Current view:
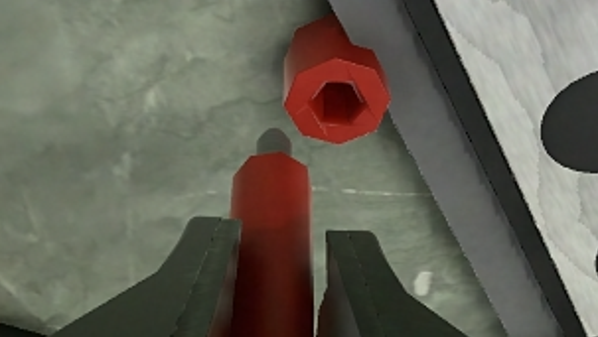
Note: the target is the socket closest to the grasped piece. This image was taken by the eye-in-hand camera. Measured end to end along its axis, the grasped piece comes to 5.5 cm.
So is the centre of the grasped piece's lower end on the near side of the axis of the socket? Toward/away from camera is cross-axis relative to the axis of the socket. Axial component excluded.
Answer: Yes

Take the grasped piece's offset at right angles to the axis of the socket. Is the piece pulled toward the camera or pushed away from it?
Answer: pulled

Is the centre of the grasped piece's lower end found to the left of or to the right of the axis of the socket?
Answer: Left

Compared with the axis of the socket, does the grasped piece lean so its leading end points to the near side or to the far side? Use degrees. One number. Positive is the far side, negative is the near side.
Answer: 3

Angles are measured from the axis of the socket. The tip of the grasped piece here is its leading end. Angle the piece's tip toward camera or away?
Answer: toward
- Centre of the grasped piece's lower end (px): x=274, y=136
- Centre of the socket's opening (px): x=336, y=103
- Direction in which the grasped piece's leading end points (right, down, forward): [0.03, -0.67, 0.74]
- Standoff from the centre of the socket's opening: 13.0 mm
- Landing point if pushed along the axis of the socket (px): x=275, y=91
